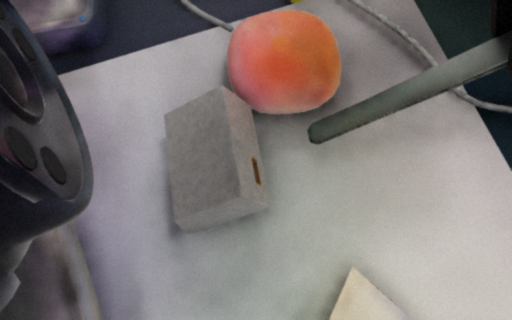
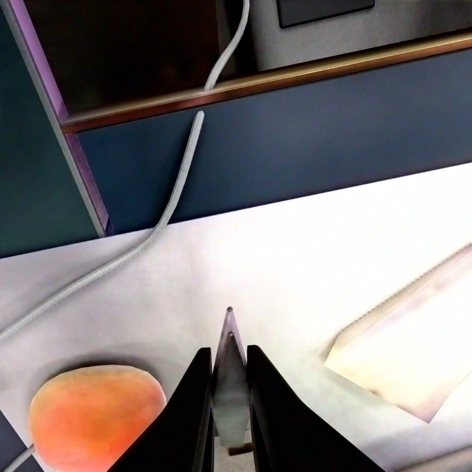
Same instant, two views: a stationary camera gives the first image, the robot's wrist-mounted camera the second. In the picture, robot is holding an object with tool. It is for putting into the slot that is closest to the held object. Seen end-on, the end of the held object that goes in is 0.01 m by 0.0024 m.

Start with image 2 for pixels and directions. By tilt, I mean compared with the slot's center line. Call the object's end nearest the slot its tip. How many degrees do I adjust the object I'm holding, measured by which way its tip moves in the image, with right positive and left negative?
-2°
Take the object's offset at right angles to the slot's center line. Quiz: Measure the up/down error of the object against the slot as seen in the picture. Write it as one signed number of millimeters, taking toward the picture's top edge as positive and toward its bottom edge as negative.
-2 mm
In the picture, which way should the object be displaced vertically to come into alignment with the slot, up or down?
Up
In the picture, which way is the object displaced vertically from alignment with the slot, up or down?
Down
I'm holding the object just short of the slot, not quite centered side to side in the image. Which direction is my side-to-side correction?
Rightward.
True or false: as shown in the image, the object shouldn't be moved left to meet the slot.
True
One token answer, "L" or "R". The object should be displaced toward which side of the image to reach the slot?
R
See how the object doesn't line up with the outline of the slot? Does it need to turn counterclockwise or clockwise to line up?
counterclockwise
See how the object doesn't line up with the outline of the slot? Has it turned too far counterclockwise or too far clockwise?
clockwise
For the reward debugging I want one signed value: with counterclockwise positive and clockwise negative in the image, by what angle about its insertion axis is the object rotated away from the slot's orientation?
-7°
